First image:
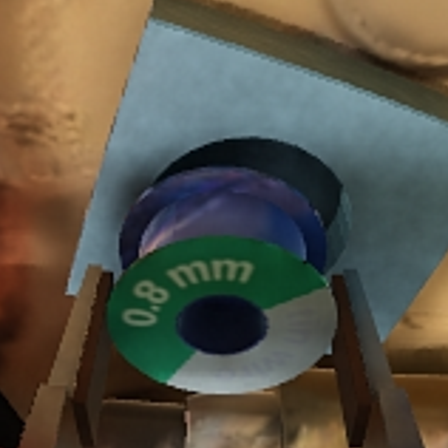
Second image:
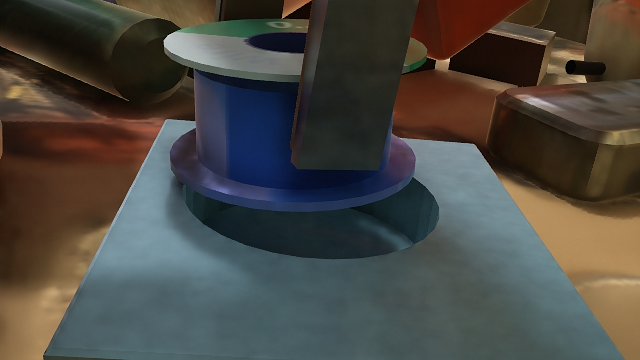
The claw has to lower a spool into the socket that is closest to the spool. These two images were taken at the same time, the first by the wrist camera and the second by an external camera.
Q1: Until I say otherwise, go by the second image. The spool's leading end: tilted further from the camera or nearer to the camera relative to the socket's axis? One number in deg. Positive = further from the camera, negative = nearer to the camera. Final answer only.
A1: -1
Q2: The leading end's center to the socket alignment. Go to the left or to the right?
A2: Right
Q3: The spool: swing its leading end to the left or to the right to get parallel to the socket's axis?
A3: Left
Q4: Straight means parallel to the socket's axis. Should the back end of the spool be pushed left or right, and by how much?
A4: Right, 3°
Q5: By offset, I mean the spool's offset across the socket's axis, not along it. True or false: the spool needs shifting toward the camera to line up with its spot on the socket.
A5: True
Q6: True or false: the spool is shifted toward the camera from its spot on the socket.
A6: False
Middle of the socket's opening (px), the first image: (246, 229)
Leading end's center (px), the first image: (222, 251)
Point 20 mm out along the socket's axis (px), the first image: (249, 277)
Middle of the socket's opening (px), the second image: (312, 192)
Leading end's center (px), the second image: (293, 158)
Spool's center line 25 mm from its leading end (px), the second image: (296, 51)
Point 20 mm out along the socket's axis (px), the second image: (321, 110)
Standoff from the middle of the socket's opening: 6.1 mm
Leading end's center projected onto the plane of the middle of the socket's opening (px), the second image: (291, 181)
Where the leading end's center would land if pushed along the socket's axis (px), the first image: (222, 237)
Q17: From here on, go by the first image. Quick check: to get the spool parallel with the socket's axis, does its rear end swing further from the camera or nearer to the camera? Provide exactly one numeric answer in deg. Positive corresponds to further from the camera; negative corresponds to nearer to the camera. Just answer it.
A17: -3
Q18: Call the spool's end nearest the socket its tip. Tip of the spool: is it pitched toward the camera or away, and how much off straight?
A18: Toward, 3°
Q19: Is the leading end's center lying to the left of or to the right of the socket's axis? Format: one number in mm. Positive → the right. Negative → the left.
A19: -6.7
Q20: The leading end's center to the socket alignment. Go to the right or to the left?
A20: Right
